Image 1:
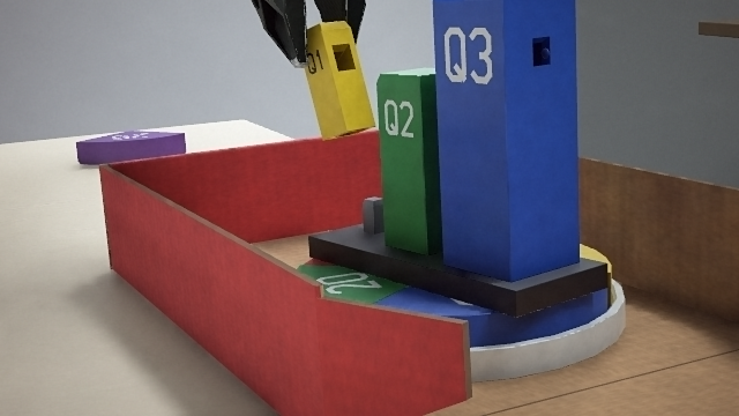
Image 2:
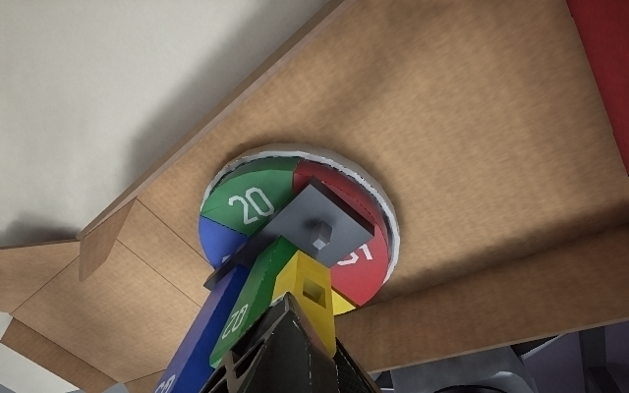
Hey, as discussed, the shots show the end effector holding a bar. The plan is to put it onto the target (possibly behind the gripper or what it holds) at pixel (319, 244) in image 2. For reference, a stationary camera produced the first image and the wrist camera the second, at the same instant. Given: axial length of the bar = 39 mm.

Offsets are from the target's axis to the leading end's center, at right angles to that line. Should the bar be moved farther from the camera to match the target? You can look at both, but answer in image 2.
Yes
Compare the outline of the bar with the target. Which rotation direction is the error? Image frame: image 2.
Counterclockwise
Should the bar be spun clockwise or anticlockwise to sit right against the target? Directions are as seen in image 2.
clockwise
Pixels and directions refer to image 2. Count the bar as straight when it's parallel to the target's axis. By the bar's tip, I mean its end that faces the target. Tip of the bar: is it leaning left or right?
Left.
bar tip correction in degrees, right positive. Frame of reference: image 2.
7
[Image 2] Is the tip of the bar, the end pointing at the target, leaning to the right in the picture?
No
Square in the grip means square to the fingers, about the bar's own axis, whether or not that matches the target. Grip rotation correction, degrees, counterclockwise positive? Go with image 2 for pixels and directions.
-14°
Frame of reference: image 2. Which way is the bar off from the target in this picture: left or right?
left
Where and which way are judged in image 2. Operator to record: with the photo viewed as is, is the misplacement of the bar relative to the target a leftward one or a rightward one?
Leftward
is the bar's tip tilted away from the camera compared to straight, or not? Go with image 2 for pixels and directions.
yes
